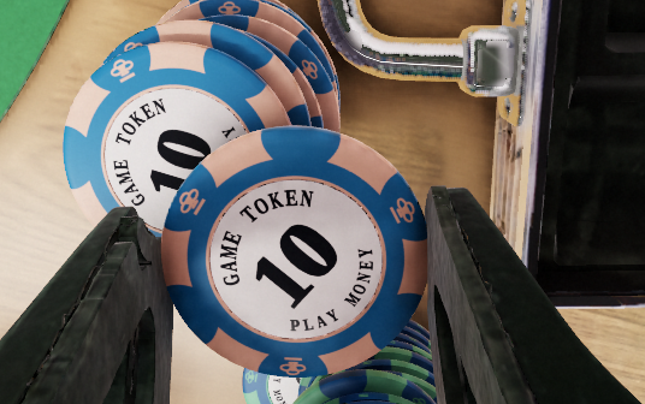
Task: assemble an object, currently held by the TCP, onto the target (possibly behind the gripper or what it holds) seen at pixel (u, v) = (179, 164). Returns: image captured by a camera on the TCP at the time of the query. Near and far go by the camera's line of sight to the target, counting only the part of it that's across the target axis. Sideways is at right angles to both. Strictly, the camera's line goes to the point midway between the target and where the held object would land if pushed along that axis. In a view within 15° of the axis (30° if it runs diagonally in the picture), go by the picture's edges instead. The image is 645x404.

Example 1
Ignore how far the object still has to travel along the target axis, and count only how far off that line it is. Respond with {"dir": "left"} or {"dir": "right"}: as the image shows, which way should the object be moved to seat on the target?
{"dir": "left"}
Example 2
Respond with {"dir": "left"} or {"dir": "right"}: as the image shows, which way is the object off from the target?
{"dir": "right"}
